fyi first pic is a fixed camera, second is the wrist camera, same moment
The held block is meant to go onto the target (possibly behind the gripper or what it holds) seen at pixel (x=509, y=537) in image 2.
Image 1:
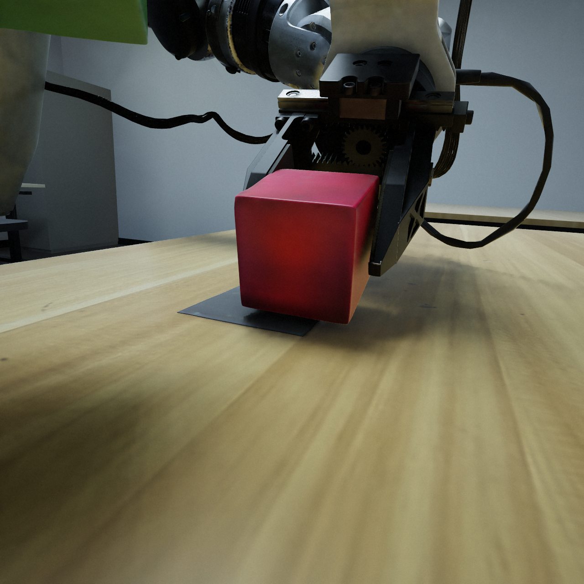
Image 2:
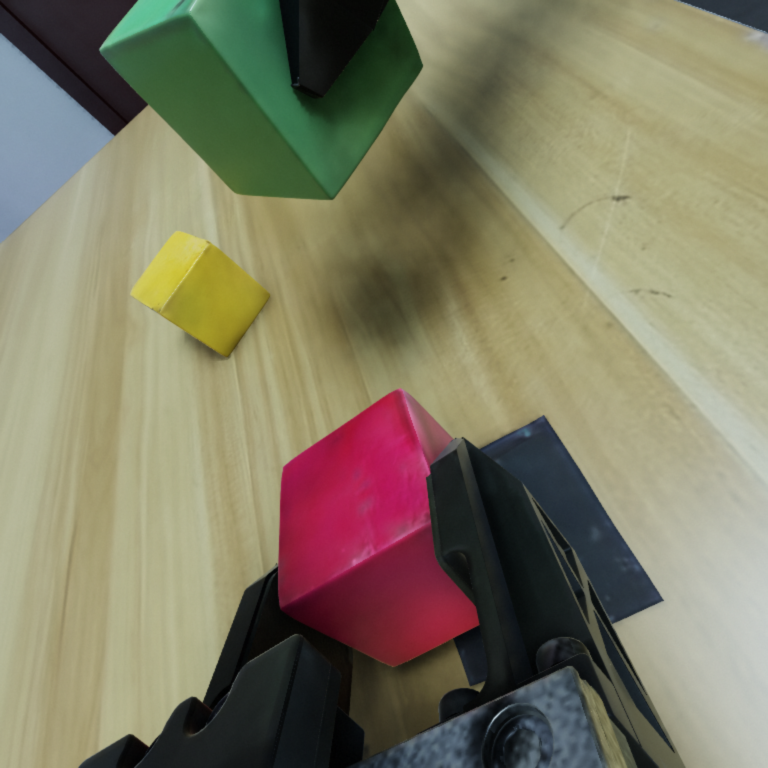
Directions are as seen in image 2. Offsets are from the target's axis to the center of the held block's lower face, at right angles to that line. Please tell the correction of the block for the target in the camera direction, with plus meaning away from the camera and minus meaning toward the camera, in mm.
-10 mm
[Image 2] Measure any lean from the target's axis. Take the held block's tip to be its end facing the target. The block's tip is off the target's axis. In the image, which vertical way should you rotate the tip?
Up
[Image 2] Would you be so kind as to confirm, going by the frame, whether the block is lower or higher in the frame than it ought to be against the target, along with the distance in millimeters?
Lower, 13 mm
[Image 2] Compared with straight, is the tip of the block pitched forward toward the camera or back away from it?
The tip is pitched forward toward the camera.
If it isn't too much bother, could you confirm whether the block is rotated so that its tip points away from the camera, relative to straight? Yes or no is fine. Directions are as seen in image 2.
No
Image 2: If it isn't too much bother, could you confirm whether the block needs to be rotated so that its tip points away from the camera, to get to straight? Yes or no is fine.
Yes
